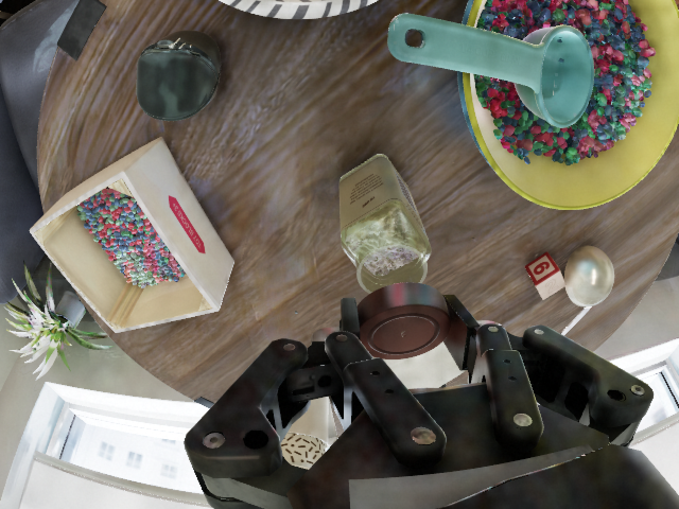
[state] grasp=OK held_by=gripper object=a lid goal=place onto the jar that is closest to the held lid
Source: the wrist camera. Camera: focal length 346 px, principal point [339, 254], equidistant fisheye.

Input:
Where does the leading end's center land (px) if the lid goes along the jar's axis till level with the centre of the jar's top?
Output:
[392, 273]
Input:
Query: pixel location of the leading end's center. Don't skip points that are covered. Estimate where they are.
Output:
[400, 314]
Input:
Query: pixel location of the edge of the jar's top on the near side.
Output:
[387, 245]
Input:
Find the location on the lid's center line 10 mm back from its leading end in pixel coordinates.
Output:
[403, 331]
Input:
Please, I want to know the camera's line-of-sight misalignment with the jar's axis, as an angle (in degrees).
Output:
43
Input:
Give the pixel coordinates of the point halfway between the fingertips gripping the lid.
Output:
[396, 314]
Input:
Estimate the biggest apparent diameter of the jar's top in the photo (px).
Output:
71
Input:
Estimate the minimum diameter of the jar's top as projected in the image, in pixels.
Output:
52
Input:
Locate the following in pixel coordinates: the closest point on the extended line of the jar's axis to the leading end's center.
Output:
[400, 314]
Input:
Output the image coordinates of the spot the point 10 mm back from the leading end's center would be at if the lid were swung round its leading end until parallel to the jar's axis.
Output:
[403, 330]
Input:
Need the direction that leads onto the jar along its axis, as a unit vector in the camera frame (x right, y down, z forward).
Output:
[-0.02, -0.62, 0.78]
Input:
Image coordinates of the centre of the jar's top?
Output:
[392, 273]
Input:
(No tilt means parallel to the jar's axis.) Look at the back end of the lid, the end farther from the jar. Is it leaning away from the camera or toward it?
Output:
Away
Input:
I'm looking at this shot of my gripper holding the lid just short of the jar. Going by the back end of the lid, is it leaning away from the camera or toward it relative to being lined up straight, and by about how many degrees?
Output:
Away from the camera, 5°
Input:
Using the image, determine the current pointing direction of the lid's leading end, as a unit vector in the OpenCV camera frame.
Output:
[-0.03, -0.68, 0.73]
